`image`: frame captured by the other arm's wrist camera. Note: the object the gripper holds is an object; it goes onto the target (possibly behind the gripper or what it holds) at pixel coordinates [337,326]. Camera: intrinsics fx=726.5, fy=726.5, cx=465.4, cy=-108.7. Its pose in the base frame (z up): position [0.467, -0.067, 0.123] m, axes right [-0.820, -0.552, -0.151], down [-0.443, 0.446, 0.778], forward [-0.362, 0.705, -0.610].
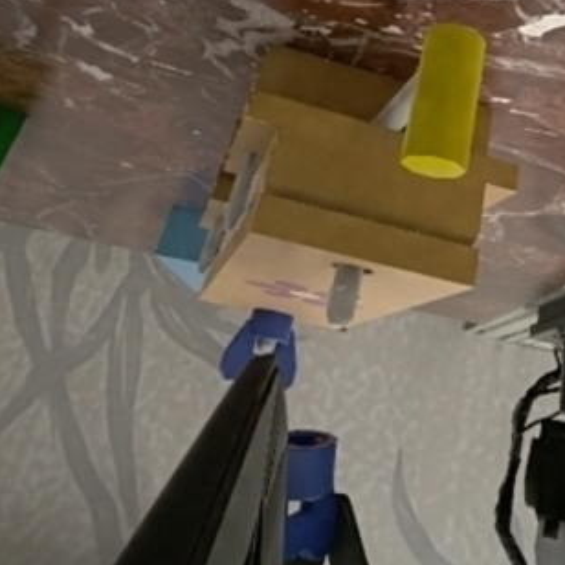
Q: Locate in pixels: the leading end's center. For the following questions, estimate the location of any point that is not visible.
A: (302, 438)
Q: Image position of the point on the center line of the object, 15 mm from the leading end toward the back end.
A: (295, 500)
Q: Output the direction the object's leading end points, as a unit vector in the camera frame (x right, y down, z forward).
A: [0.04, -0.91, 0.41]
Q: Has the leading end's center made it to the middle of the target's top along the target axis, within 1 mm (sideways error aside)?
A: no
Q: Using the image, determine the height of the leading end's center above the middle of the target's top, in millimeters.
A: 29.8
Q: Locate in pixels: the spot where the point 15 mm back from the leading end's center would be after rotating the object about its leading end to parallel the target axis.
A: (287, 502)
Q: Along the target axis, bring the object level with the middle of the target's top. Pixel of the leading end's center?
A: (328, 325)
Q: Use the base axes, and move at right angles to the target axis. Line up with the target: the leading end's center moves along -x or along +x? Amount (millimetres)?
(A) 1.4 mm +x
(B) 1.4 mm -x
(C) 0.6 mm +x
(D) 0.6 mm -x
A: B
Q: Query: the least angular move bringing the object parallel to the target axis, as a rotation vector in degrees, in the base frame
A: [8, 13, 0]
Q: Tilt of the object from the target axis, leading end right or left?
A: left
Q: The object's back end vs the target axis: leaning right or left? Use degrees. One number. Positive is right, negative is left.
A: 9
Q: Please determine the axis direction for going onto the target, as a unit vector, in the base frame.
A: [0.00, 0.00, -1.00]
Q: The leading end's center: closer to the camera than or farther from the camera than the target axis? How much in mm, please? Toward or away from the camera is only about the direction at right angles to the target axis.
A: Can't tell exactly from this view: probably between 3.0 mm closer and 18.0 mm farther. I'd look again from closer, or from another side.
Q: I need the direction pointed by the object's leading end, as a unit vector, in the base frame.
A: [0.23, -0.14, -0.96]
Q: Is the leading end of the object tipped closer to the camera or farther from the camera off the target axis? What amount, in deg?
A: 13 deg closer
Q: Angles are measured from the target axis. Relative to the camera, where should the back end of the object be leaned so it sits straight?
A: Toward the camera
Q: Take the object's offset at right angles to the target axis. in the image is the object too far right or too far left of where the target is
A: too far left
